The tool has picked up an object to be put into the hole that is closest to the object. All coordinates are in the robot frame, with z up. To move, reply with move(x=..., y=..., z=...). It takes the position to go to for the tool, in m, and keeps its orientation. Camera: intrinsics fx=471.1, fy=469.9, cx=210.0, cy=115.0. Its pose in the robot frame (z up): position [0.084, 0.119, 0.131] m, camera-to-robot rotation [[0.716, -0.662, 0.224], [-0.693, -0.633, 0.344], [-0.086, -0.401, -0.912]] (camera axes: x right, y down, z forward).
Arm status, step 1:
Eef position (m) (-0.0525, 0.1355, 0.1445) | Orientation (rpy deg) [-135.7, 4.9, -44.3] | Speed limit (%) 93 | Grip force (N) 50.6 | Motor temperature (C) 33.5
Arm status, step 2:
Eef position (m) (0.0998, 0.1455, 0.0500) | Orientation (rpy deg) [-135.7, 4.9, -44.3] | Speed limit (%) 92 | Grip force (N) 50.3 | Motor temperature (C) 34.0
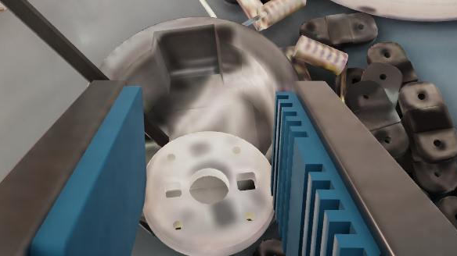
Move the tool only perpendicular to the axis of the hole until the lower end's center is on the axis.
move(x=0.1102, y=0.1627, z=0.0500)
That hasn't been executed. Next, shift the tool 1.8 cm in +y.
move(x=0.0998, y=0.1635, z=0.0500)
